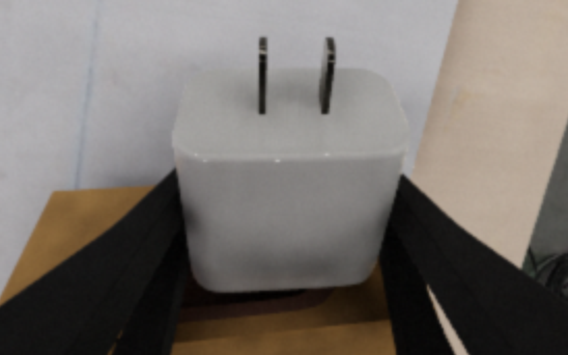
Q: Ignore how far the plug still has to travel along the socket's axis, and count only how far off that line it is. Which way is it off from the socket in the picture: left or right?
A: Right

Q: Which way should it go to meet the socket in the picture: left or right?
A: Left

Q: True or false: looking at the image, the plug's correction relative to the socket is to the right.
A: False

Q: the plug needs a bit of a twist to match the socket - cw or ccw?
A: ccw

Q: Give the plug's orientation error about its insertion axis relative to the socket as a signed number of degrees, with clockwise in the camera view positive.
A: 2.4°

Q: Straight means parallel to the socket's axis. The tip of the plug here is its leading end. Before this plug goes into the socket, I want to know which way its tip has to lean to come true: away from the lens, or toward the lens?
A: Toward the lens

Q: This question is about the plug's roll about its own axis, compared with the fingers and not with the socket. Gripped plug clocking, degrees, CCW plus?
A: +2.7°

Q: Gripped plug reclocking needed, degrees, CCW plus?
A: -2.7°

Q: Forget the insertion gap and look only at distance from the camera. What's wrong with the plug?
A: Too close to the camera.
